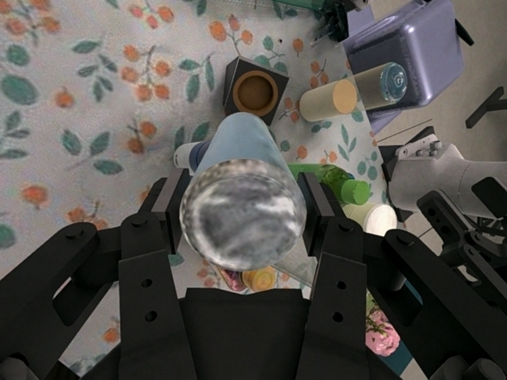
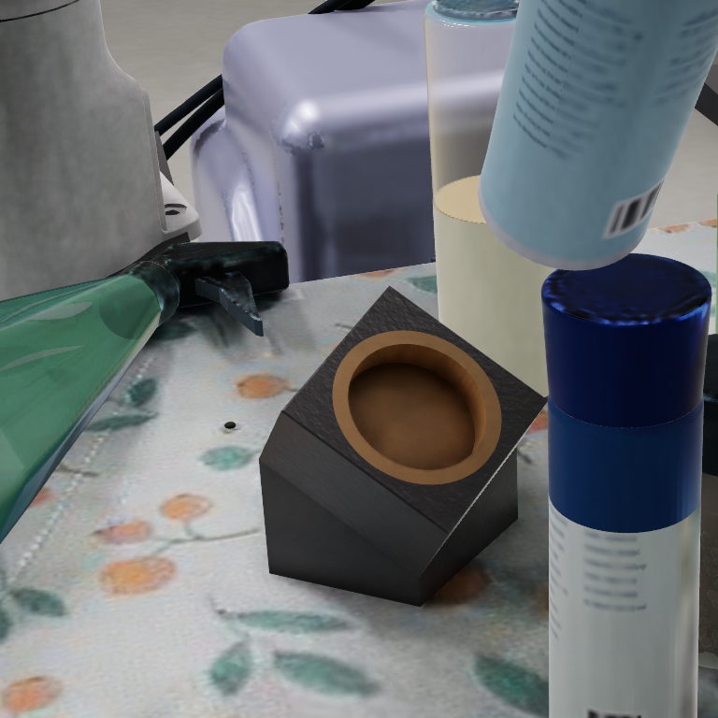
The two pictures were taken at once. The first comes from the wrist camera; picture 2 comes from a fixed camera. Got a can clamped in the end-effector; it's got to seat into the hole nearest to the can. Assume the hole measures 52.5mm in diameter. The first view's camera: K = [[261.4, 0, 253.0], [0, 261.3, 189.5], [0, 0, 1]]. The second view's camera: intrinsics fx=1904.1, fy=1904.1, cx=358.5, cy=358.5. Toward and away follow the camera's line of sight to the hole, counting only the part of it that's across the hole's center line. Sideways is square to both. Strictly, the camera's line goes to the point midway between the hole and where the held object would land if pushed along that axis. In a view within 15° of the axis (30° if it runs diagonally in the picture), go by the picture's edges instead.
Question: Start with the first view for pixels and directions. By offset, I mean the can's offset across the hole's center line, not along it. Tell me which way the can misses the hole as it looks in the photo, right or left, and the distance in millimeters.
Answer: Left, 18.8 millimeters
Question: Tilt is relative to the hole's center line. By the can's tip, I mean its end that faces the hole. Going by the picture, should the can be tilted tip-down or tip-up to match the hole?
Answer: tip-up
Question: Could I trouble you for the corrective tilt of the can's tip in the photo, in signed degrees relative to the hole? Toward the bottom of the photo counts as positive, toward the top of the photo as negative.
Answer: -9°
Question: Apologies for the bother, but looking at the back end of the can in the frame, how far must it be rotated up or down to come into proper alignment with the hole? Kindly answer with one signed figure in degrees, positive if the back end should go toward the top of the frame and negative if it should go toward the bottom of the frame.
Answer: -9°
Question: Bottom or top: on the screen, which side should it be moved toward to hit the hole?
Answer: top
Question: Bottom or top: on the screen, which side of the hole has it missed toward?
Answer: bottom
